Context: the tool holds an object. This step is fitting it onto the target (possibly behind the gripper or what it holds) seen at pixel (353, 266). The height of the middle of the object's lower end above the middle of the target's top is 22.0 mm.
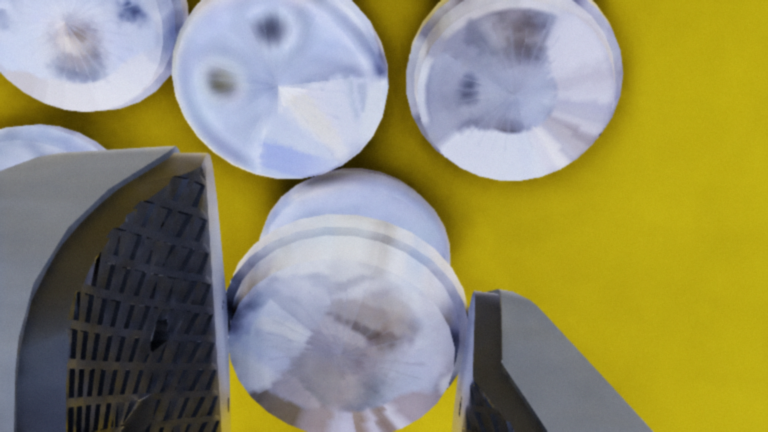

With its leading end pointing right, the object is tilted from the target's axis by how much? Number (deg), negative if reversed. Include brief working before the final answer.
Leading end at (347, 315)
10 mm back along its center line: (336, 377)
If it were straight, that would be at (336, 379)
The difference has a component of 0.3 px left
At about 10.25 px/mm, that's 0.3 / 10.25 = 0.0 mm
Its rear end leans asin(0.0 / 10) = 0° that way
Answer: 0
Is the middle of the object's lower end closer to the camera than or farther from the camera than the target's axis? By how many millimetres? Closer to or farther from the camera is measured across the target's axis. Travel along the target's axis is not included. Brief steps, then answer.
Leading end at (347, 315), target at (353, 266)
Gap along the axis ≈ 22.0 mm
Pushed straight on, it lands at (365, 210)
Its miss has a component of 57.9 px closer to the camera
Scale that way ≈ 6.37 px/mm
Offset = 57.9 / 6.37 = 9.1 mm
Answer: closer, 9.1 mm
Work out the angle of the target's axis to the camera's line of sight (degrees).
35°
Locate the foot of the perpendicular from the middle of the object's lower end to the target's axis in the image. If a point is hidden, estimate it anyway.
(334, 378)
